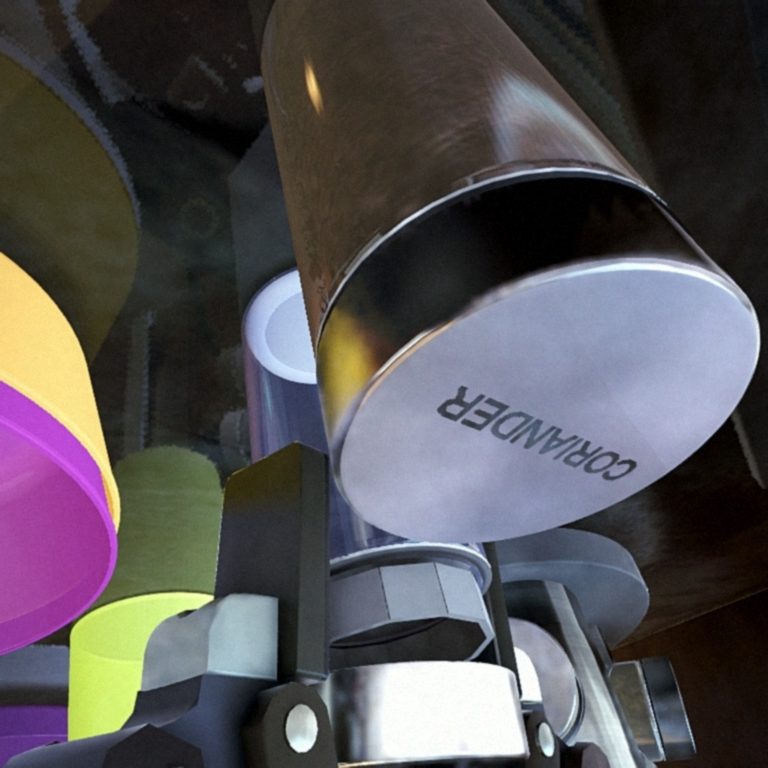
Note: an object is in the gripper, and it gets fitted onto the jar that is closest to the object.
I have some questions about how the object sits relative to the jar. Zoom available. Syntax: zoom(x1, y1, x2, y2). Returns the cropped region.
zoom(170, 408, 530, 768)
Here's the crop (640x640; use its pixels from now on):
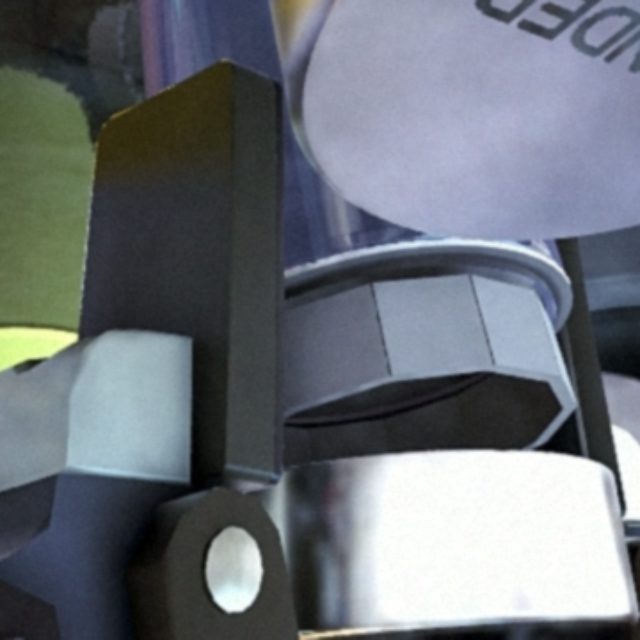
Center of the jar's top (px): (396, 446)
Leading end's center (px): (390, 500)
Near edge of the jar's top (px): (383, 378)
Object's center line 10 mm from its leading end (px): (399, 619)
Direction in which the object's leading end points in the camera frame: [-0.08, -0.82, 0.57]
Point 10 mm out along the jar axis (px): (418, 554)
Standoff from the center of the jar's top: 4.7 mm
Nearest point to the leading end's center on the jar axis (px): (406, 495)
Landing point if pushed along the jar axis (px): (380, 451)

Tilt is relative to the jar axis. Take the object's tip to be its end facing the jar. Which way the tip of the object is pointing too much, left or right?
It points too much to the right.

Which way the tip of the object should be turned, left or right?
It should be turned to the left.

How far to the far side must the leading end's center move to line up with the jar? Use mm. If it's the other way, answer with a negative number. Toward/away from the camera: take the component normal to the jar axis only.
-0.4

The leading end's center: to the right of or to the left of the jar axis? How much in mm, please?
1.6 mm left

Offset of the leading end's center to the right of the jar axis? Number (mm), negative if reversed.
-1.6

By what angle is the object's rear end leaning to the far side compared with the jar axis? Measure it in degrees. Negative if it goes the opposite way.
5.7
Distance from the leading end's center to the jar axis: 1.7 mm
